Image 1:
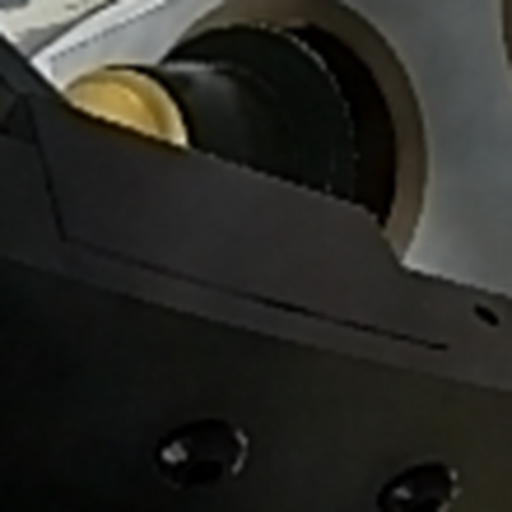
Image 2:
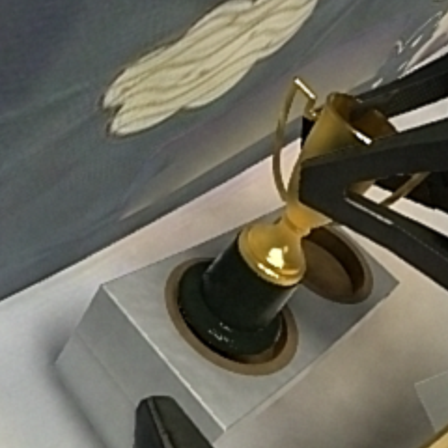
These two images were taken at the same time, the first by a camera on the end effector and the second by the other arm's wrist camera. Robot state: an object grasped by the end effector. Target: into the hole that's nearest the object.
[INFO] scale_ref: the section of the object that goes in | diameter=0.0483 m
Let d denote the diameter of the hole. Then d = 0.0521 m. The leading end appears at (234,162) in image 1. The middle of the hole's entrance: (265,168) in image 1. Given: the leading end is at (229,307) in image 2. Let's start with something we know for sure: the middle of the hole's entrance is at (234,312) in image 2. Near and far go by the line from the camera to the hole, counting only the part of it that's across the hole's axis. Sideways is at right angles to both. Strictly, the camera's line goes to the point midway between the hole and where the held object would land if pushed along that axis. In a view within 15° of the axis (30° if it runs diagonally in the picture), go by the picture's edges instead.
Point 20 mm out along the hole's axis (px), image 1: (191,164)
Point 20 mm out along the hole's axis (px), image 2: (258,280)
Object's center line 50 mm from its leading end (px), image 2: (297,220)
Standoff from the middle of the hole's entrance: 3.4 mm
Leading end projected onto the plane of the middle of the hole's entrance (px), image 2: (225,312)
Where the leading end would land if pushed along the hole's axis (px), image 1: (246,163)

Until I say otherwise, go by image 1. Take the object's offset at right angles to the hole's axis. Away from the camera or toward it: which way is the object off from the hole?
away

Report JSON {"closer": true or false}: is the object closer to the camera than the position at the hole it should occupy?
{"closer": false}

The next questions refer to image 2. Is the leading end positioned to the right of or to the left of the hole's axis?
Left

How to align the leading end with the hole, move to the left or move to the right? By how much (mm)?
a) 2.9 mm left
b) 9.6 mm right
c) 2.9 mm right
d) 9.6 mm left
c
